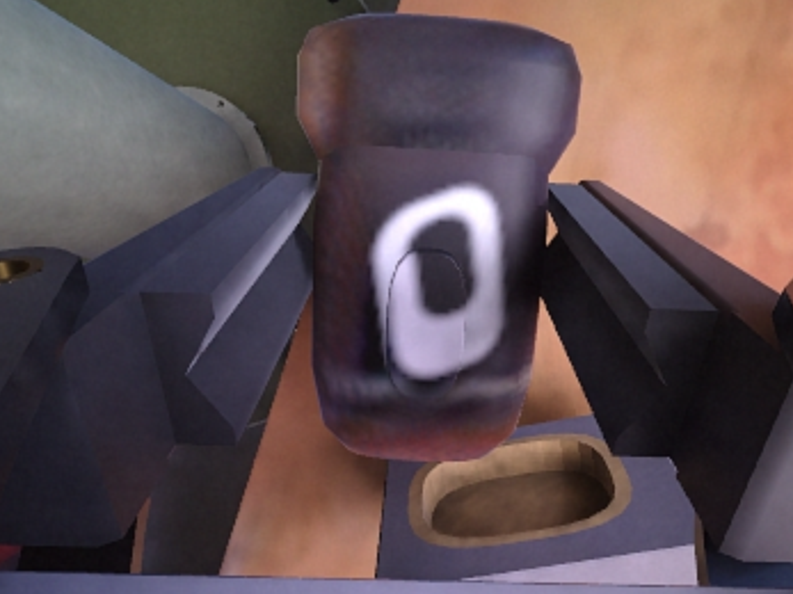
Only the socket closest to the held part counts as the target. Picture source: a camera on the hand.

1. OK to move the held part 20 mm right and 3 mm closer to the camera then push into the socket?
Not yet. Tilt the held part's tail end 16 degrees left and 9 degrees closer to the camera, pivoting on its leading end. Then make that move, and push it straight in.
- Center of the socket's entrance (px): (514, 484)
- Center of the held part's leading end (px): (417, 444)
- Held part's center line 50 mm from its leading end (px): (430, 229)
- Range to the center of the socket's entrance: 12.7 cm
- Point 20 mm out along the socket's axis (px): (501, 417)
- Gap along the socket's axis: 16 mm
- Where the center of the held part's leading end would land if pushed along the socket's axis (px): (431, 493)
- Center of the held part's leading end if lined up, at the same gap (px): (504, 433)
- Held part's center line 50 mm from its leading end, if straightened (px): (361, 244)
